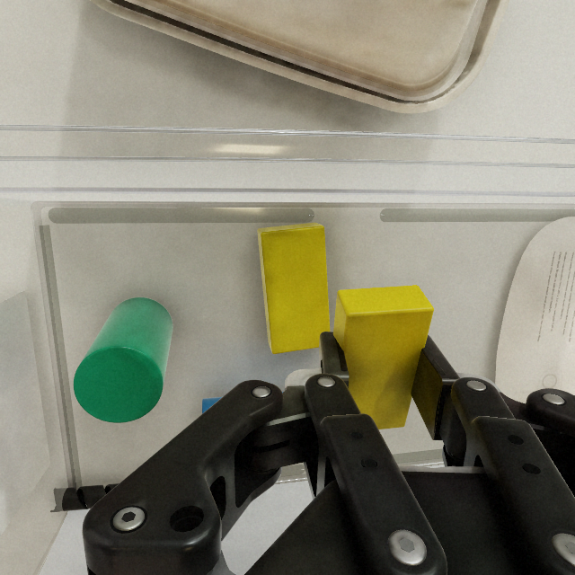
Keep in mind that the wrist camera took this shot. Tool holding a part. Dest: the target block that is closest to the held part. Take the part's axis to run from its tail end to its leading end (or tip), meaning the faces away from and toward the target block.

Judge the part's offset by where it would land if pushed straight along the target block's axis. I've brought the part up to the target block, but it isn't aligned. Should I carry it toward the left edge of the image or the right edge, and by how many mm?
The left edge, 18.2 mm

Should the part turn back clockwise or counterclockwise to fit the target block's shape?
counterclockwise

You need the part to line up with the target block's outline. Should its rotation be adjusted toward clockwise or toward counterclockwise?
It should be adjusted toward counterclockwise.

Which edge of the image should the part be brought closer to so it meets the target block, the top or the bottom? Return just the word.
top

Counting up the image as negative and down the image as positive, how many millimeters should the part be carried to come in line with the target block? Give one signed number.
-11.7 mm

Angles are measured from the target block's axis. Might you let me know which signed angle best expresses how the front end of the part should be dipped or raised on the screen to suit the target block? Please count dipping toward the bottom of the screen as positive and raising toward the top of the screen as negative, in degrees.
+18°

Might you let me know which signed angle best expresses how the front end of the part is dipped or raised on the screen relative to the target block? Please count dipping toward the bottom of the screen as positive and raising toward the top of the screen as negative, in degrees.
-18°

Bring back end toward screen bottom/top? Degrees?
Toward screen top, 18°

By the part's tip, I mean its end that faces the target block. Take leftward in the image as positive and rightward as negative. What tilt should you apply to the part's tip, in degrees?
3°
